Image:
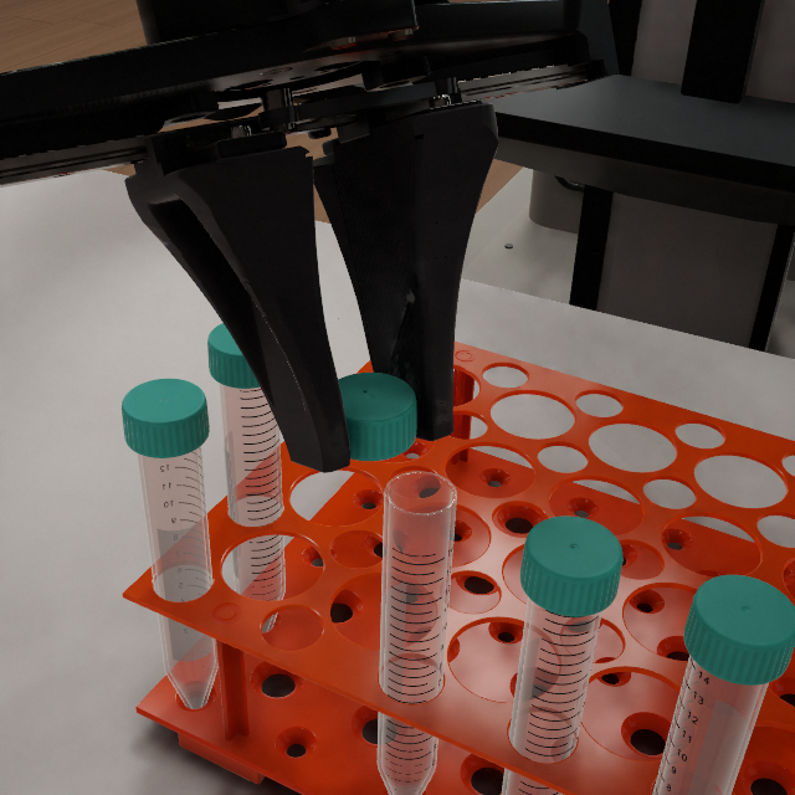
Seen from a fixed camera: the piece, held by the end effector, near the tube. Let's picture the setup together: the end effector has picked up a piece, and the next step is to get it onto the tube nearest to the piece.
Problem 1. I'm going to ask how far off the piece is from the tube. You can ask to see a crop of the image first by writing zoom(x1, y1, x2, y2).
zoom(200, 280, 520, 600)
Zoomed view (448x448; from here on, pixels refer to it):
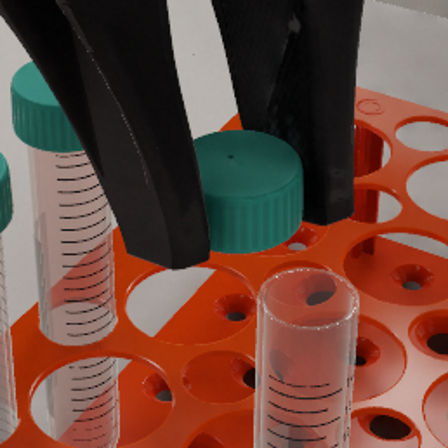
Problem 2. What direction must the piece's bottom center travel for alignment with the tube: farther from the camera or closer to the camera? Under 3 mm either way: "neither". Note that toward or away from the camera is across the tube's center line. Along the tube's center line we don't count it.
Closer
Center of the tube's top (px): (308, 298)
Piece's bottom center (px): (237, 215)
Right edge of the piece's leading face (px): (302, 217)
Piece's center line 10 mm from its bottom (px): (237, 165)
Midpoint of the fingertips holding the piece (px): (244, 240)
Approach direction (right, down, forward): [-0.03, 0.83, 0.56]
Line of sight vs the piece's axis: 54°
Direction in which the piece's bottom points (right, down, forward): [-0.01, 0.83, 0.55]
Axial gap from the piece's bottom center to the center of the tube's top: 9 mm
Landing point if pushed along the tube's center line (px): (236, 260)
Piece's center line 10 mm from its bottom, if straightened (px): (238, 165)
